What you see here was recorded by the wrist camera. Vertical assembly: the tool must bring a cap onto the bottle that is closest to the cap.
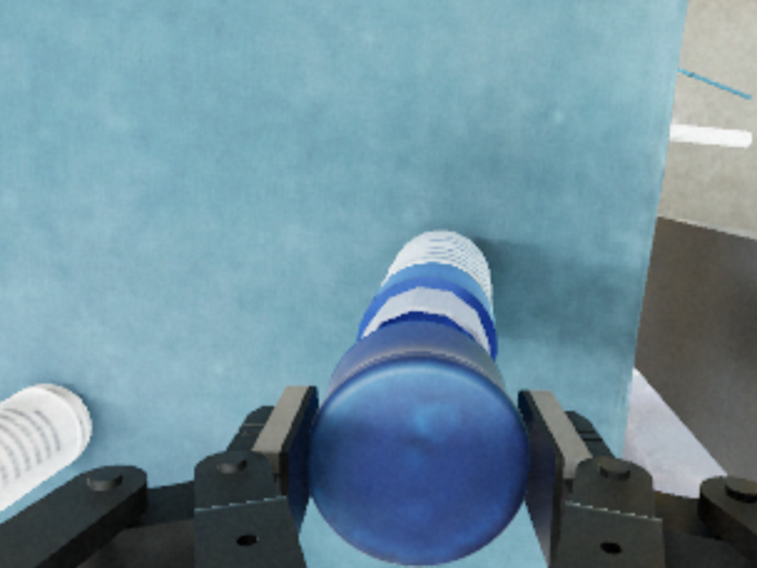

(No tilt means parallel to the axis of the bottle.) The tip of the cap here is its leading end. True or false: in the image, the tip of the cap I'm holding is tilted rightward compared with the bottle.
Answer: False
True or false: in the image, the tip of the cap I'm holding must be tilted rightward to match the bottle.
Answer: True
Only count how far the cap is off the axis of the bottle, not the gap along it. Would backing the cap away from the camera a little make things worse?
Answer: Yes
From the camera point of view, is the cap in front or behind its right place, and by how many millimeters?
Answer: Behind, 3.3 mm
